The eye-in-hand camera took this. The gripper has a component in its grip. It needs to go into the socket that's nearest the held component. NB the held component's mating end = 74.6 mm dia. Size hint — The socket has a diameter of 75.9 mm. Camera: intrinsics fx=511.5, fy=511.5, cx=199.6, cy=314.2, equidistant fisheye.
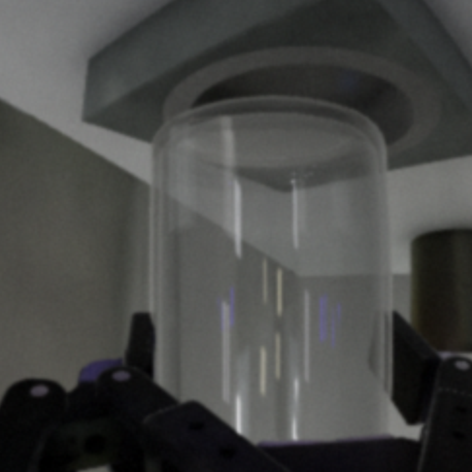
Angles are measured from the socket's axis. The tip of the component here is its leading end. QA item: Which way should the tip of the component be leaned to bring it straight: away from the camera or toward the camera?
The tip should be leaned 6° away from the camera.
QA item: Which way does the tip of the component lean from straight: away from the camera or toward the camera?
The tip leans 6° toward the camera.
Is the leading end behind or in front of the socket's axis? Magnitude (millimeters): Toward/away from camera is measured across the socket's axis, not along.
6.1 mm in front
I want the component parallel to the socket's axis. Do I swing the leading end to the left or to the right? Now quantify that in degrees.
1° right
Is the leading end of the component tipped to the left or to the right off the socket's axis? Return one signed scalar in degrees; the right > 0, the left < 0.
-1
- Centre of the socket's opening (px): (302, 122)
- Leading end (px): (267, 133)
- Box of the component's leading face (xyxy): [160, 91, 374, 161]
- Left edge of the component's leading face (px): (162, 139)
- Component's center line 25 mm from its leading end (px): (269, 208)
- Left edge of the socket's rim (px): (190, 126)
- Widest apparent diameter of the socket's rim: 226 px
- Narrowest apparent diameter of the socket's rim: 98 px
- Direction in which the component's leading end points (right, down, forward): [-0.01, -1.00, -0.03]
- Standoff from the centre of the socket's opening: 6.6 mm
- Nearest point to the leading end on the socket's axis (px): (302, 140)
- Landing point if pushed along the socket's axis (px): (267, 115)
